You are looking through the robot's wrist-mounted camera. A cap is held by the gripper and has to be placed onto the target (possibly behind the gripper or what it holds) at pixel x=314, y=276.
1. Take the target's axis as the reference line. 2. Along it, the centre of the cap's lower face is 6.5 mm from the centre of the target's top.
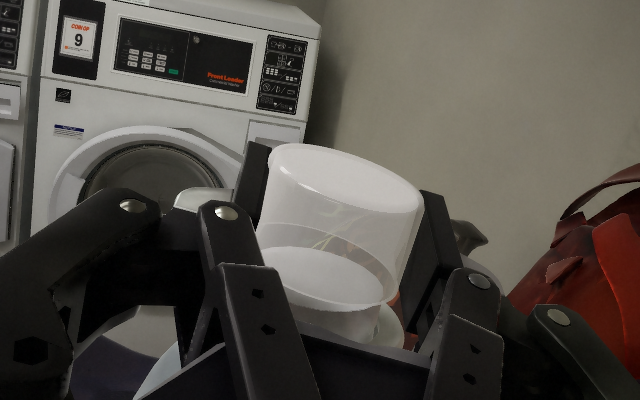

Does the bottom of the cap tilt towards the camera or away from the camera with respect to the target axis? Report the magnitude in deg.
0°
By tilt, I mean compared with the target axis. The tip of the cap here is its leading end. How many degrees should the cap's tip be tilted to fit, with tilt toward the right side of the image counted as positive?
6°
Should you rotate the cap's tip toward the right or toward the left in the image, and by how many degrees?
Toward the right, 6°
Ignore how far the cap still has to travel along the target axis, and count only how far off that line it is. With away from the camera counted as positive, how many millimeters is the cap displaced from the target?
-4.0 mm
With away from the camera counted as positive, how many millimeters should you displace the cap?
4.0 mm
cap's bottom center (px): [319, 261]
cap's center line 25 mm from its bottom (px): [347, 178]
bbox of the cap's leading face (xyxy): [238, 223, 398, 306]
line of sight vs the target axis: 66°
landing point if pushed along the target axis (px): [314, 282]
